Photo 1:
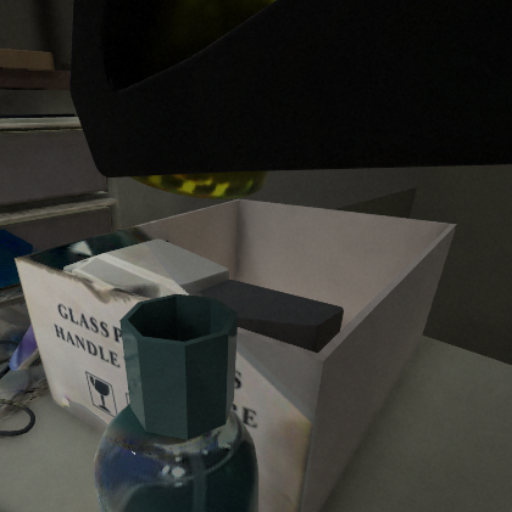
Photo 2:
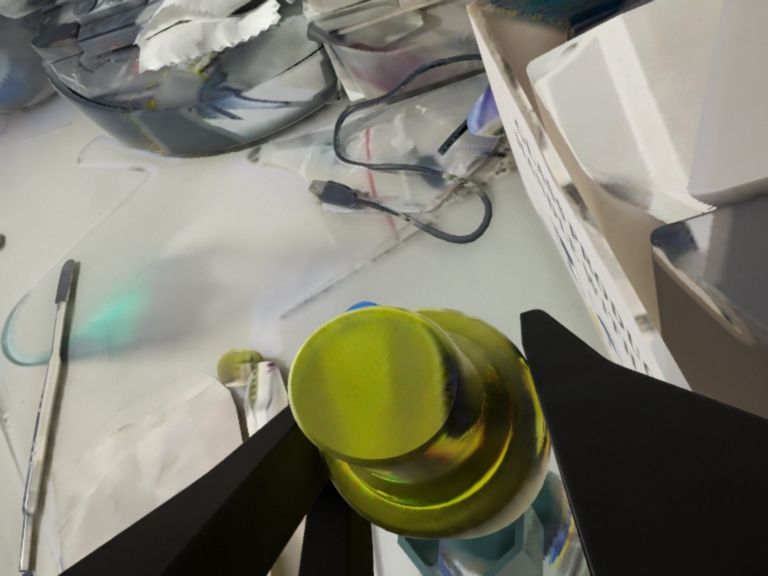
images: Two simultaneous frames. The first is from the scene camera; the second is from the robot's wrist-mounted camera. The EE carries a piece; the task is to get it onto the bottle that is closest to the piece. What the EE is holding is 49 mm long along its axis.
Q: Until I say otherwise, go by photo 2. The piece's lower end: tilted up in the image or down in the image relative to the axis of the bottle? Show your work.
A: Lower end at [454, 438]
30 mm back along its center line: [413, 411]
If it were straight, that would be at [394, 351]
The difference has a component of 59.0 px down in the image
At about 7.82 px/mm, that's 59.0 / 7.82 = 7.5 mm
Its back end leans asin(7.5 / 30) = 14° that way, so its lower end points up in the image
Final answer: up

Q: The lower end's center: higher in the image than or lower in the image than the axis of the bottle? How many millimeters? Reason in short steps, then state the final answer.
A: Lower end at [454, 438], bottle at [460, 519]
Gap along the axis ≈ 26.3 mm
Pushed straight on, it lands at [490, 490]
Its miss has a component of 26.6 px up in the image
Scale that way ≈ 5.71 px/mm
Offset = 26.6 / 5.71 = 4.7 mm
Final answer: 4.7 mm higher

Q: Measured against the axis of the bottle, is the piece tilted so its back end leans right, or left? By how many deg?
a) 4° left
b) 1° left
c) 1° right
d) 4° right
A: d

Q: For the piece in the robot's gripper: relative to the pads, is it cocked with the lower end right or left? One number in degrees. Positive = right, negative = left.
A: -1
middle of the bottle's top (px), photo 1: [180, 316]
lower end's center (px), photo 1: [186, 169]
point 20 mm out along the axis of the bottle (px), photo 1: [176, 214]
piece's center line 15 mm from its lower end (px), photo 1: [202, 72]
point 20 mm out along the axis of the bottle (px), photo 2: [430, 484]
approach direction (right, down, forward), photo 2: [0.31, 0.49, 0.81]
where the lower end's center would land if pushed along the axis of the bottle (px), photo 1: [189, 302]

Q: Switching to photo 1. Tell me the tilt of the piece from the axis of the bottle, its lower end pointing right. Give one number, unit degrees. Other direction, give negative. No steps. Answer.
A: -11

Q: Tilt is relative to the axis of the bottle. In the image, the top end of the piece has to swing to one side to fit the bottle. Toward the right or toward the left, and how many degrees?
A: Toward the left, 11°

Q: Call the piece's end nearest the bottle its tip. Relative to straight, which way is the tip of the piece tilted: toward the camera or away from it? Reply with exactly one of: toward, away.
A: away

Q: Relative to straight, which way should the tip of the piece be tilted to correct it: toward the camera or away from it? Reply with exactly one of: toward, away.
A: toward
